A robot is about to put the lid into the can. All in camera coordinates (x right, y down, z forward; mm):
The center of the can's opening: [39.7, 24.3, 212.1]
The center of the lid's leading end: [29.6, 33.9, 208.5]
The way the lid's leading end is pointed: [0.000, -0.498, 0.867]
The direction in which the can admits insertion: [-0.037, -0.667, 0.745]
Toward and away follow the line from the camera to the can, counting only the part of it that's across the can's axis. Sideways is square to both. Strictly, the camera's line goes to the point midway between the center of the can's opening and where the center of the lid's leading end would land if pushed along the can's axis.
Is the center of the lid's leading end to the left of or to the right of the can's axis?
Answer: left
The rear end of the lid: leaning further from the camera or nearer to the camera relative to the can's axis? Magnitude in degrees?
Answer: 12° nearer
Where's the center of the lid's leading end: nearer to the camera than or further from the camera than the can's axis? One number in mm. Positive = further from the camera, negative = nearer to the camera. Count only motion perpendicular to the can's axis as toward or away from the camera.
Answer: 2
